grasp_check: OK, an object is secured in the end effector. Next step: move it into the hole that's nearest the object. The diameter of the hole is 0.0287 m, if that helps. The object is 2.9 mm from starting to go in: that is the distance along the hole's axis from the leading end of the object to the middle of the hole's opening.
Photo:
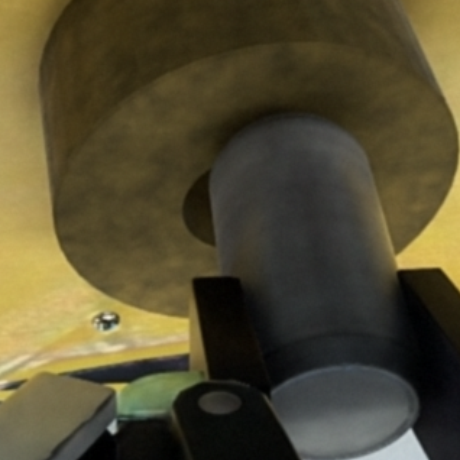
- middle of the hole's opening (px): (257, 202)
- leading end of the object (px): (285, 164)
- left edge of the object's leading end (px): (217, 180)
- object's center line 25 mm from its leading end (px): (306, 267)
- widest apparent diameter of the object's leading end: 142 px
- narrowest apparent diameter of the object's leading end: 103 px
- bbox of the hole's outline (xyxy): [182, 148, 332, 250]
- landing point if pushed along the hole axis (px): (282, 152)
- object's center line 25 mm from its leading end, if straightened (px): (319, 276)
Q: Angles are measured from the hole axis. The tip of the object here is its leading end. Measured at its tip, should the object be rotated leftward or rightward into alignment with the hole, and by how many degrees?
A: Leftward, 4°
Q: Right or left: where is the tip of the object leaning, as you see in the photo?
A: right
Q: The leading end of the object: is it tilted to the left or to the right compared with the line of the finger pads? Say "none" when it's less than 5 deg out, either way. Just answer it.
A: none
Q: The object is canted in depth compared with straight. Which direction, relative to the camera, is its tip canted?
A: Away from the camera
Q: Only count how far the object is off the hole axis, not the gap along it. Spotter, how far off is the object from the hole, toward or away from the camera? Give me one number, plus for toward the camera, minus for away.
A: +11.5 mm
